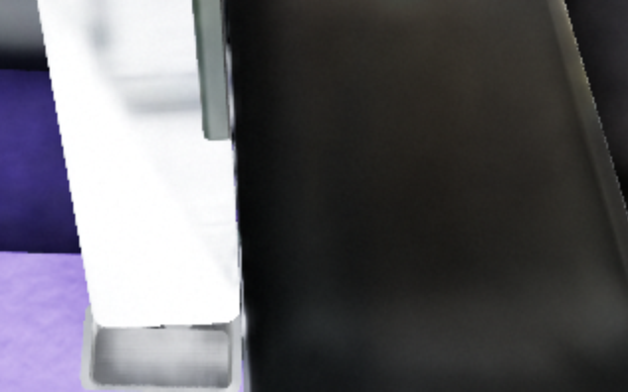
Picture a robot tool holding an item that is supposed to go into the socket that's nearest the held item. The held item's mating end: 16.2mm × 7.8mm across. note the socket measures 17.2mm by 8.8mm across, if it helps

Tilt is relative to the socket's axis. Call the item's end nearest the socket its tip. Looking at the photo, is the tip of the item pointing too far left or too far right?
It's pointing too far right.
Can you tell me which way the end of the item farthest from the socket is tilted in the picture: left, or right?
Left
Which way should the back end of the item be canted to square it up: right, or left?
It should be canted right.
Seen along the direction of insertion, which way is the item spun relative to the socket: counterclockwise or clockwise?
It's spun counterclockwise.
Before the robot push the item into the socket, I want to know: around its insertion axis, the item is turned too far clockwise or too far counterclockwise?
Too far counterclockwise
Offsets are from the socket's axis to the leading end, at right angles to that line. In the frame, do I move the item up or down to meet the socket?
down
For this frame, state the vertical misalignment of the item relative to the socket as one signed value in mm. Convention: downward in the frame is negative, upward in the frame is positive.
+2.2 mm
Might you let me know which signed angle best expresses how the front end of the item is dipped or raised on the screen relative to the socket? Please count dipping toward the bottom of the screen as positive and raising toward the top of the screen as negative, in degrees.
+17°
